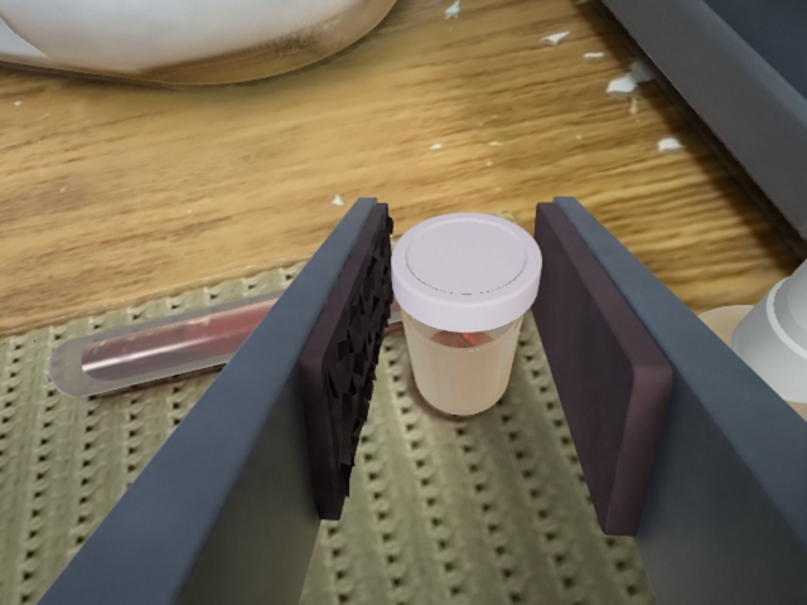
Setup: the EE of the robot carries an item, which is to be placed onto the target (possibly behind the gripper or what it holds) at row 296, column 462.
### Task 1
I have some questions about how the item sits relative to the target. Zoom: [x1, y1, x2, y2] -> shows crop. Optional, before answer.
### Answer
[360, 190, 590, 420]
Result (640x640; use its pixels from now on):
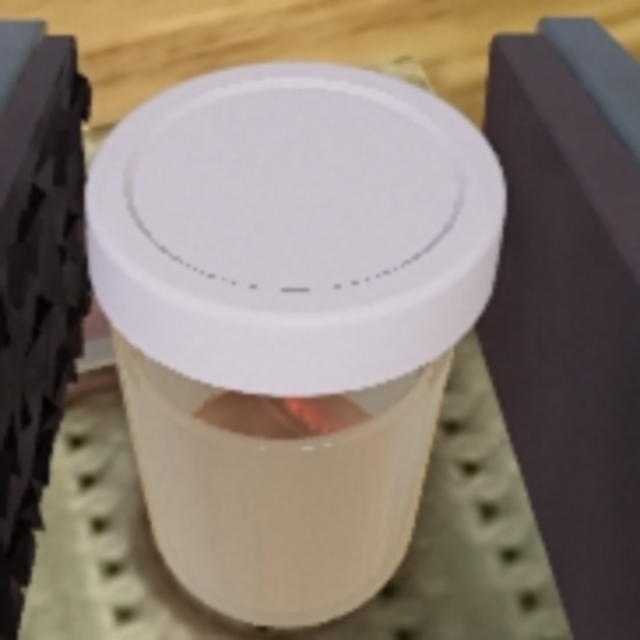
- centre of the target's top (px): (283, 294)
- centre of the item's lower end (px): (289, 251)
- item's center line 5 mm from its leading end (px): (291, 184)
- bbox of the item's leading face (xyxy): [89, 130, 495, 399]
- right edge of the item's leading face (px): (496, 256)
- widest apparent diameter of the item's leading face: 407 px
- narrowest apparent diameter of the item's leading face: 268 px
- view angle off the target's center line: 33 degrees
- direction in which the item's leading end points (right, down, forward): [0.06, 0.72, 0.69]
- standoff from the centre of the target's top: 4.4 mm
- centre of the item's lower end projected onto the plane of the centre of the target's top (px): (288, 292)
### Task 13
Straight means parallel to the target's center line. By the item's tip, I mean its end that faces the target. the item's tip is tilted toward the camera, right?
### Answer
yes
